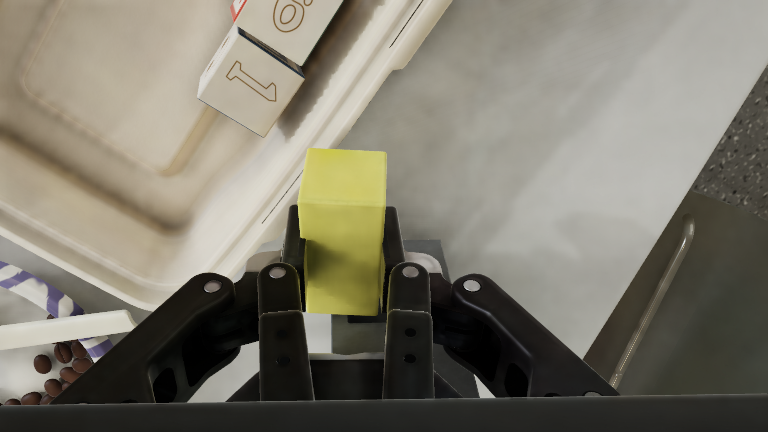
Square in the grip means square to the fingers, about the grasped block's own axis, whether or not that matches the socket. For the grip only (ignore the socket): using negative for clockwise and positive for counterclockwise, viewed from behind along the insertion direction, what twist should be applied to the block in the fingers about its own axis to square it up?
5°
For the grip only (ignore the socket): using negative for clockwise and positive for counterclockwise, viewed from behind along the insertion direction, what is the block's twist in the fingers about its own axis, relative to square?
-5°
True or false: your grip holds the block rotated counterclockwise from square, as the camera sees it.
False
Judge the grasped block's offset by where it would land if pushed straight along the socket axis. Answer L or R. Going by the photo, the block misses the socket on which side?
L
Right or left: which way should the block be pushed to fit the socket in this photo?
It should be pushed to the right.
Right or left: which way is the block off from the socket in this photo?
It's off to the left.
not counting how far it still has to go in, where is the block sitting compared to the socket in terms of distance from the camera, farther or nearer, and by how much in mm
farther, 1 mm
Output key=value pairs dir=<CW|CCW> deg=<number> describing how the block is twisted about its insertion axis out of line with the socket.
dir=CW deg=5
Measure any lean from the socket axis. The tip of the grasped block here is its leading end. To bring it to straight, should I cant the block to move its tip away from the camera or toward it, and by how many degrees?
Tip toward the camera, 7°
